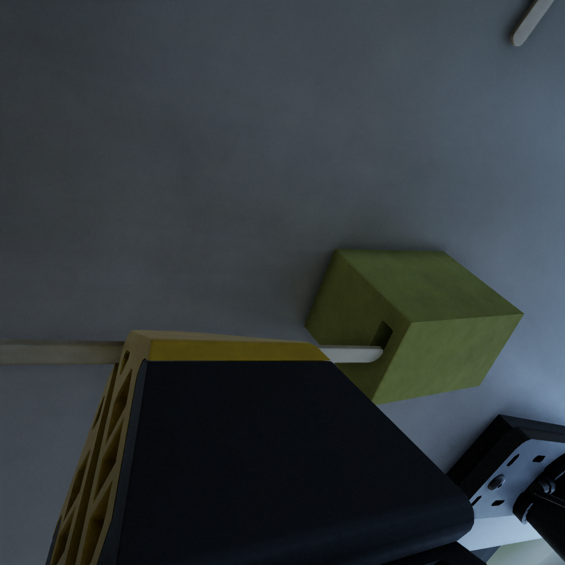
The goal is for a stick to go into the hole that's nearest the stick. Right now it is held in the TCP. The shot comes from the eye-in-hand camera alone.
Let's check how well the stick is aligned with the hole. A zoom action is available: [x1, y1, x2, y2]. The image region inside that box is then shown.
[320, 280, 430, 390]
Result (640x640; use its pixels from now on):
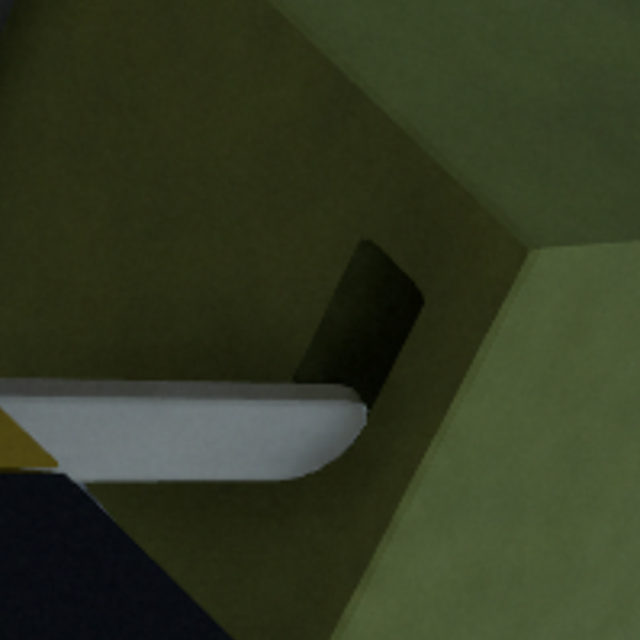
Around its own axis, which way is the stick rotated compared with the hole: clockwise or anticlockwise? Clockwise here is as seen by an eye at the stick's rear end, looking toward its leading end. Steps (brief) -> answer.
Across its leading end, its midline runs from [343, 423] to [355, 442]
Matched to the hole, that would run from [342, 425] to [356, 441]
So it's rolled about 10° clockwise
Answer: clockwise
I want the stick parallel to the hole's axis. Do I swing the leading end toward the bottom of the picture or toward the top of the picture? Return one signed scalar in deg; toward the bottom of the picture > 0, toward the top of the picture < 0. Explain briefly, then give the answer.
Leading end at [349, 433]
10 mm back along its center line: [211, 432]
If it were straight, that would be at [204, 450]
The difference has a component of 17.3 px toward the top of the picture
At about 20.02 px/mm, that's 17.3 / 20.02 = 0.9 mm
Its rear end leans asin(0.9 / 10) = 5° that way, so its leading end points toward the bottom of the picture
Answer: -5
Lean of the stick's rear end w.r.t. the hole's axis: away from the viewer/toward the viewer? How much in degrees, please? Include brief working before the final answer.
Leading end at [349, 433]
10 mm back along its center line: [211, 432]
If it were straight, that would be at [204, 450]
The difference has a component of 8.2 px toward the viewer
At about 13.13 px/mm, that's 8.2 / 13.13 = 0.6 mm
Its rear end leans asin(0.6 / 10) = 3° that way, so its leading end points away from the viewer
Answer: toward, 3°
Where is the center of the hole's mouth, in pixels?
[355, 344]
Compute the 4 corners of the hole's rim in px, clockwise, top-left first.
[363, 231], [428, 296], [347, 456], [287, 390]
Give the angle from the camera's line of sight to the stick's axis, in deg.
43°
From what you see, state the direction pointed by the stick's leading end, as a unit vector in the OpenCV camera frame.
[0.80, 0.08, 0.60]
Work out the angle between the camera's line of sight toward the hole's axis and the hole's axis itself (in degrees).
46°
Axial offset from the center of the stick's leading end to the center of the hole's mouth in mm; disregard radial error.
1.2 mm
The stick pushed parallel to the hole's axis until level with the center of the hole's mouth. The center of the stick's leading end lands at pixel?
[366, 431]
